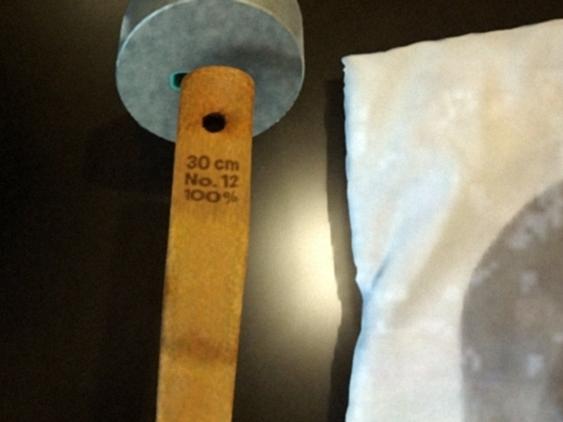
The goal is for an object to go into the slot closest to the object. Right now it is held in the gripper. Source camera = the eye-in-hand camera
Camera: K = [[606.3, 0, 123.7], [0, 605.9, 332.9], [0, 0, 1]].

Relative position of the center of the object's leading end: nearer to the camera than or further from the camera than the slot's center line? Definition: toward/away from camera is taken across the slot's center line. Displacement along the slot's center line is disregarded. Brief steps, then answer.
Leading end at [217, 73], slot at [207, 82]
Gap along the axis ≈ 8.8 mm
Pushed straight in, it lands at [218, 53]
Its miss has a component of 29.2 px nearer to the camera
Scale that way ≈ 2.54 px/mm
Offset = 29.2 / 2.54 = 11.5 mm
=> nearer
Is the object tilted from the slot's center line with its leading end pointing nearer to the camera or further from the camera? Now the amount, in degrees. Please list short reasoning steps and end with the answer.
Leading end at [217, 73]
50 mm back along its center line: [209, 218]
If it were straight, that would be at [212, 206]
The difference has a component of 13.5 px further from the camera
At about 2.19 px/mm, that's 13.5 / 2.19 = 6.2 mm
Its tail end leans asin(6.2 / 50) = 7° that way, so its leading end points nearer to the camera
=> nearer, 7°
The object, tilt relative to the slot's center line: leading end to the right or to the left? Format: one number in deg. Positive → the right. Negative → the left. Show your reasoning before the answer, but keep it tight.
Leading end at [217, 73]
50 mm back along its center line: [209, 218]
If it were straight, that would be at [212, 206]
The difference has a component of 2.8 px to the left
At about 3.63 px/mm, that's 2.8 / 3.63 = 0.8 mm
Its tail end leans asin(0.8 / 50) = 1° that way, so its leading end points to the right
=> 1
